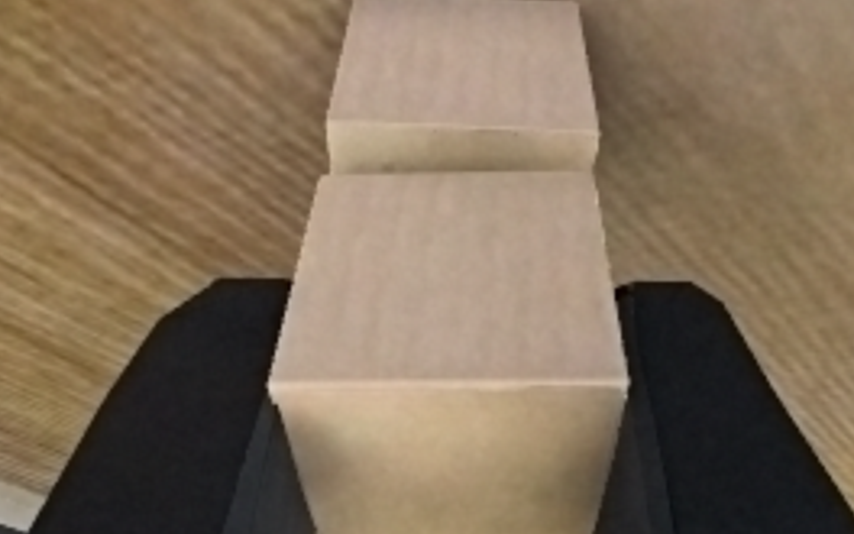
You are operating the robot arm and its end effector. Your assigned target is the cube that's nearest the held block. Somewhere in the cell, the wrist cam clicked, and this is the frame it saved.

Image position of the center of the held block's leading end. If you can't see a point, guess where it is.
(460, 266)
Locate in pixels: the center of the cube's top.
(460, 230)
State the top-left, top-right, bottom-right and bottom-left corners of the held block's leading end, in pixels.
(318, 169), (593, 165), (573, 344), (354, 346)
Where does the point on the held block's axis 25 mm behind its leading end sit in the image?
(456, 446)
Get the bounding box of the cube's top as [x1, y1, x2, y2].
[323, 120, 603, 316]
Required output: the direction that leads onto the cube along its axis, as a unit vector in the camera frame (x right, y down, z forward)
[0.01, -0.74, 0.67]
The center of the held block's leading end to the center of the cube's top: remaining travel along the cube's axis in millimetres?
4.3 mm
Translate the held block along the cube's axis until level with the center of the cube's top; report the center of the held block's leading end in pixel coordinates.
(461, 241)
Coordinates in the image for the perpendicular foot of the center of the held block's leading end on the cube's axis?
(459, 255)
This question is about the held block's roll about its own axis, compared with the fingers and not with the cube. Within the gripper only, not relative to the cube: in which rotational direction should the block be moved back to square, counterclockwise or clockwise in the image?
Clockwise
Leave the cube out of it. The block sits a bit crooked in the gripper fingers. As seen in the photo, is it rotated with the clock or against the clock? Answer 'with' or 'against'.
against
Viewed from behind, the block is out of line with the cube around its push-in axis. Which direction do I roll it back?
Clockwise
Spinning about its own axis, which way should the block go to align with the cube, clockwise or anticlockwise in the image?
It should go clockwise.
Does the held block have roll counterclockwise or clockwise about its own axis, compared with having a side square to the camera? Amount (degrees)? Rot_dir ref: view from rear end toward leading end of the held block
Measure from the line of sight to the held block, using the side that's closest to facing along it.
Counterclockwise, 3°
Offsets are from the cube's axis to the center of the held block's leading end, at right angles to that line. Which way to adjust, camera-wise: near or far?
Near.
